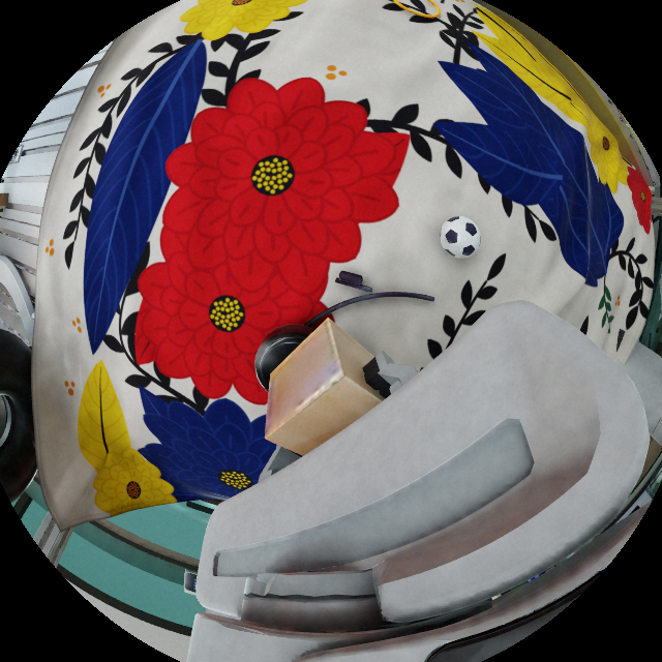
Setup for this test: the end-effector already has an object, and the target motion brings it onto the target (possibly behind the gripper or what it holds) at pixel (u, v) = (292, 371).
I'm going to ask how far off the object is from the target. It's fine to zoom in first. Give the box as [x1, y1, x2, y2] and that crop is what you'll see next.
[230, 220, 470, 460]
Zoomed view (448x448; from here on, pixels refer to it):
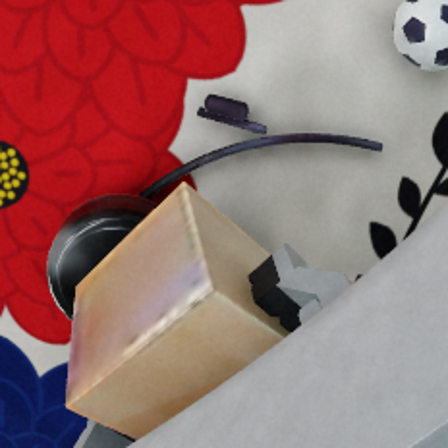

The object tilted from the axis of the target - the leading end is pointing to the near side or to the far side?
Near side

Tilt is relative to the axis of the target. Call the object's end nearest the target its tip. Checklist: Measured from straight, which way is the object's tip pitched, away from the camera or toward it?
The tip is pitched 8° toward the camera.

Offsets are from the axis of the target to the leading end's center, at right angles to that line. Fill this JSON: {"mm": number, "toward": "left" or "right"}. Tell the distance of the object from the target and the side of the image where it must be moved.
{"mm": 26.4, "toward": "left"}

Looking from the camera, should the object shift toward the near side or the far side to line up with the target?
Far side

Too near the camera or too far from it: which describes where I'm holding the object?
Too near the camera.

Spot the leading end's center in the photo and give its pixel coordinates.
[184, 279]

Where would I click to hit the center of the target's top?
[117, 282]

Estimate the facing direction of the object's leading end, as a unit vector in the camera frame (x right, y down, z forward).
[-0.13, -0.48, 0.87]

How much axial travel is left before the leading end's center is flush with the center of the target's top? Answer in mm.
11.7 mm

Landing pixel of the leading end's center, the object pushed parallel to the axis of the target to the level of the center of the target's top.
[181, 264]

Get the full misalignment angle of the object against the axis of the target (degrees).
8
